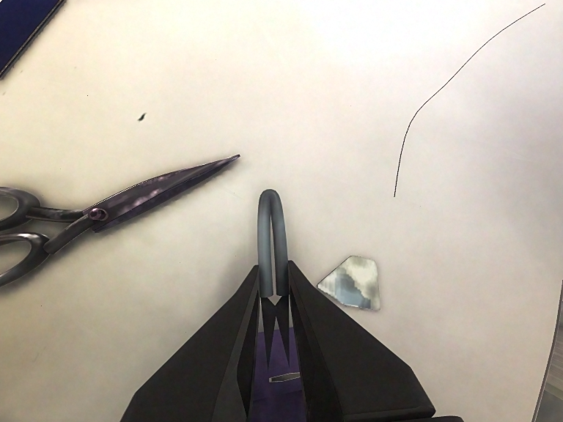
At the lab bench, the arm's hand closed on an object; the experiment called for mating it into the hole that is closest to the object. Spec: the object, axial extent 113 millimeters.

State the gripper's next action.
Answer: Shift the object 4 mm to the right and 2 mm nearer to the camera. Then slide it straight in.

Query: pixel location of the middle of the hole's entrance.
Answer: (286, 377)

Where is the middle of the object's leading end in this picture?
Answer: (278, 369)

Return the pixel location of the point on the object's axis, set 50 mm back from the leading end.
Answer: (274, 281)

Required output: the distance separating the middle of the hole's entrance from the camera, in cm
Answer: 13.8 cm

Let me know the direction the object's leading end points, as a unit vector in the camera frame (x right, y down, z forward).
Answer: [0.06, 0.98, -0.18]

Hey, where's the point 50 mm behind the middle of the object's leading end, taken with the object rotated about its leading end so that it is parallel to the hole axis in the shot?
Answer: (273, 281)

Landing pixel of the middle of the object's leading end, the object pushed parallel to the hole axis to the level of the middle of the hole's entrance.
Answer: (279, 374)

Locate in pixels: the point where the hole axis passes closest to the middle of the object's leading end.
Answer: (286, 372)

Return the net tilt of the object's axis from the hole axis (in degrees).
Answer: 2°
